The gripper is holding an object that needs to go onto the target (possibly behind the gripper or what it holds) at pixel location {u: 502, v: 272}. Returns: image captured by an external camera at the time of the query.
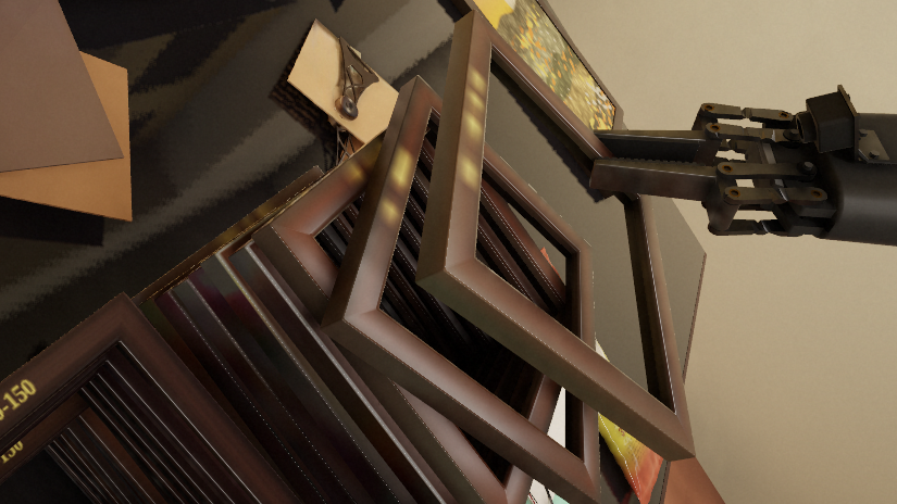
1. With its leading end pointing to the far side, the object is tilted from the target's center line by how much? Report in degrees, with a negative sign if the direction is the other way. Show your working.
Leading end at (555, 230)
10 mm back along its center line: (571, 222)
If it were straight, that would be at (571, 222)
The difference has a component of 0.0 px to the far side
At about 0.81 px/mm, that's 0.0 / 0.81 = 0.0 mm
Its back end leans asin(0.0 / 10) = 0° that way
=> 0
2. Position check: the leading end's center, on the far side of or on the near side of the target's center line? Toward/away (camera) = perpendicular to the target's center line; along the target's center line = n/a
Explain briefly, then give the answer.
Leading end at (555, 230), target at (502, 272)
Gap along the axis ≈ 36.1 mm
Pushed straight on, it lands at (500, 254)
Its miss has a component of 5.7 px to the far side
Scale that way ≈ 0.93 px/mm
Offset = 5.7 / 0.93 = 6.1 mm
=> Far side
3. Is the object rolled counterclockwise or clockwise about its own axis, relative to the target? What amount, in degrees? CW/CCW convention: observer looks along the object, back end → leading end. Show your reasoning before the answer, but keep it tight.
Across its leading end, its midline runs from (437, 125) to (646, 311)
Matched to the target, that would run from (439, 116) to (647, 321)
So it's rolled about 4° counterclockwise
=> 4° counterclockwise
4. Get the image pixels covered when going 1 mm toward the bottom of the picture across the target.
1.9
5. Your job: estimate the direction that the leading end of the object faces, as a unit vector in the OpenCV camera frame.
[-0.70, 0.41, 0.59]
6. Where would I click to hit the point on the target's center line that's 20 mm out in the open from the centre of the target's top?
(532, 259)
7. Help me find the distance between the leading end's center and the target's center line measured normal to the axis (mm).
11.2
